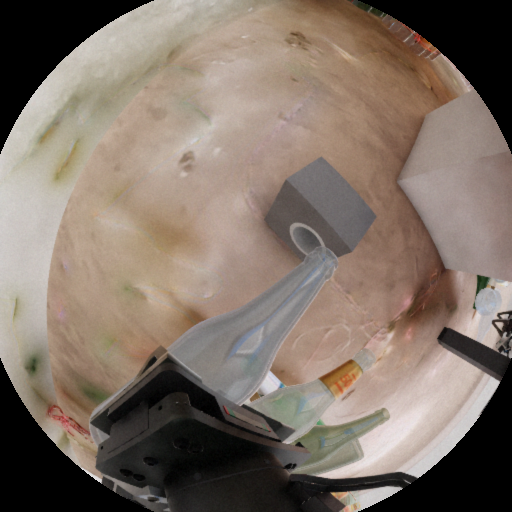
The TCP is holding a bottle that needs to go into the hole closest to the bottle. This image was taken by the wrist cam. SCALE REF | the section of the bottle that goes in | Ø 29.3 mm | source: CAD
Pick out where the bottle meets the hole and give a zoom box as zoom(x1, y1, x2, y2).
zoom(240, 220, 390, 370)
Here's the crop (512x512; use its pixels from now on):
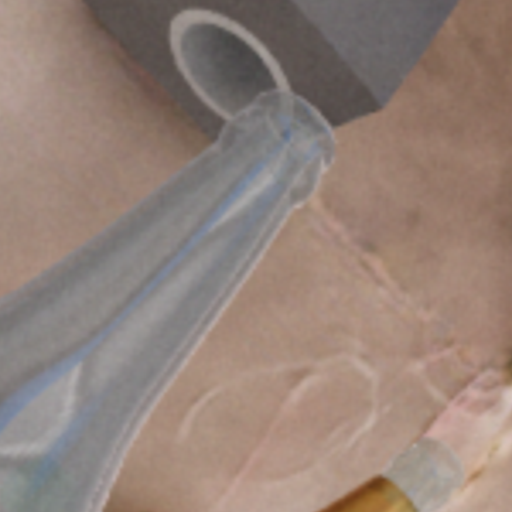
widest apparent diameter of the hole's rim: 127 px
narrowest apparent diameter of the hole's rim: 65 px
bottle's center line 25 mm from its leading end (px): [241, 189]
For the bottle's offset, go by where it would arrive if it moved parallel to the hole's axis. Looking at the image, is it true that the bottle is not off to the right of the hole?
No
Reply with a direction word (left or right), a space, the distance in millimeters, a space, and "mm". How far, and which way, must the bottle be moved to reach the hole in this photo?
left 23.5 mm
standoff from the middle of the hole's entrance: 0.1 mm
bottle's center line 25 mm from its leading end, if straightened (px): [242, 190]
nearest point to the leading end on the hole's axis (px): [228, 75]
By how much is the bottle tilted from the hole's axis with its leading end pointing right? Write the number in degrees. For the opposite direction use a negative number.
0
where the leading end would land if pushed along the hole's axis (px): [298, 126]
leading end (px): [298, 126]
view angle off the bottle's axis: 58°
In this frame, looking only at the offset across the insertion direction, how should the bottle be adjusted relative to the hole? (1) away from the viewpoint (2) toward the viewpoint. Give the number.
1
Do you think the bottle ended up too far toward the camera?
Yes
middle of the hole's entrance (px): [228, 74]
